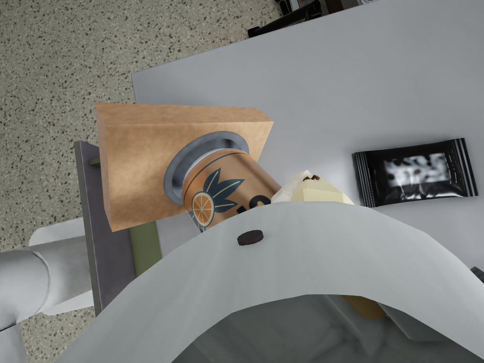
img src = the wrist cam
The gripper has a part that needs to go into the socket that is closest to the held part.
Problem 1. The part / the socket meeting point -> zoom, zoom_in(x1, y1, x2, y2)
zoom_in(110, 80, 260, 230)
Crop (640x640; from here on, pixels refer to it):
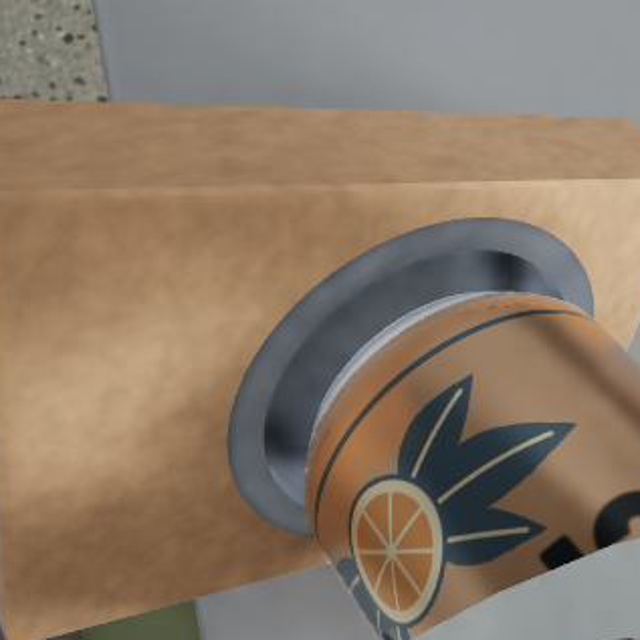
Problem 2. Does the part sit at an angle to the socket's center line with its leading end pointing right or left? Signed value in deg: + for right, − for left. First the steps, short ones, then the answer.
Leading end at (436, 403)
30 mm back along its center line: (523, 509)
If it were straight, that would be at (519, 511)
The difference has a component of 4.1 px right
At about 5.71 px/mm, that's 4.1 / 5.71 = 0.7 mm
Its tail end leans asin(0.7 / 30) = 1° that way, so its leading end points left
Answer: -1
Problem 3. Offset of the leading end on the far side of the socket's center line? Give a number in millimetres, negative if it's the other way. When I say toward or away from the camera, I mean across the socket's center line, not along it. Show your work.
Leading end at (436, 403), socket at (427, 394)
Gap along the axis ≈ 6.6 mm
Pushed straight in, it lands at (420, 382)
Its miss has a component of 13.3 px to the near side
Scale that way ≈ 3.23 px/mm
Offset = 13.3 / 3.23 = 4.1 mm
Answer: -4.1
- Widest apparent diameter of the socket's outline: 342 px
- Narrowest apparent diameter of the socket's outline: 216 px
